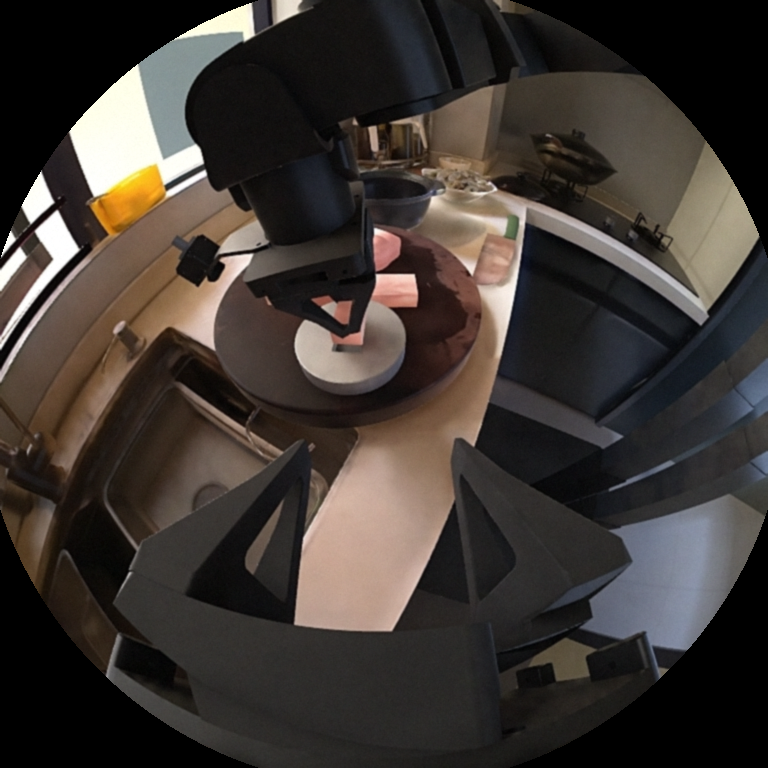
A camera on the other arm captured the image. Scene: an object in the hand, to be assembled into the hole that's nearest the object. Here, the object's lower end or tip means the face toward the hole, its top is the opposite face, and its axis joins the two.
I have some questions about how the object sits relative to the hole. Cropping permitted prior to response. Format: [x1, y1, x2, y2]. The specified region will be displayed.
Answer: [310, 290, 410, 390]
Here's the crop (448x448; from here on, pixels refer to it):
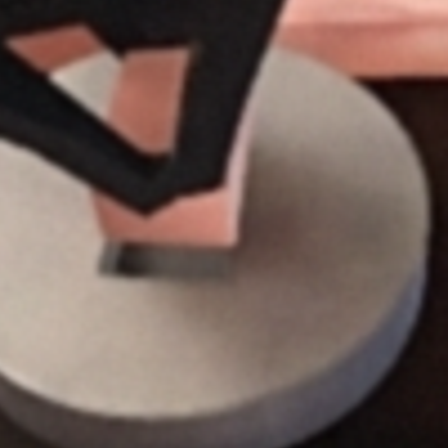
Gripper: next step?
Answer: Tilt the object's top 3 degrees farther from the camera, pivoting on its lower end. Move the object 2.4 mm left and 1.2 mm closer to the camera. Then slide it straight in.
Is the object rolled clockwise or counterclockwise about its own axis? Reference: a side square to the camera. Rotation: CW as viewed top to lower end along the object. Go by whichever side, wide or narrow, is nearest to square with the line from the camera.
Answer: Clockwise
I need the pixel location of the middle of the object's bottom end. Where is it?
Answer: [184, 170]
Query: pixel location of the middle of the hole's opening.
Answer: [176, 201]
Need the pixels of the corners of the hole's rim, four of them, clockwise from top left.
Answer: [132, 128], [251, 133], [225, 283], [95, 275]
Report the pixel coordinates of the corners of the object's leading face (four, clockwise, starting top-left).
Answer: [139, 97], [257, 102], [233, 250], [105, 244]
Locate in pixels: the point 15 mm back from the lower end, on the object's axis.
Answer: [175, 119]
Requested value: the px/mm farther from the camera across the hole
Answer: 3.7
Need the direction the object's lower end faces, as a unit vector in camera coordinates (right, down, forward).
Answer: [0.01, 0.47, 0.88]
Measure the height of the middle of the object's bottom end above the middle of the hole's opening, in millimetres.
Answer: 7.5 mm
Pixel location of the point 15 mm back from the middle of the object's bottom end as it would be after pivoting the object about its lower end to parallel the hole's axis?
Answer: [177, 116]
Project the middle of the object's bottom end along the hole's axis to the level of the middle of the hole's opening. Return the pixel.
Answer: [187, 195]
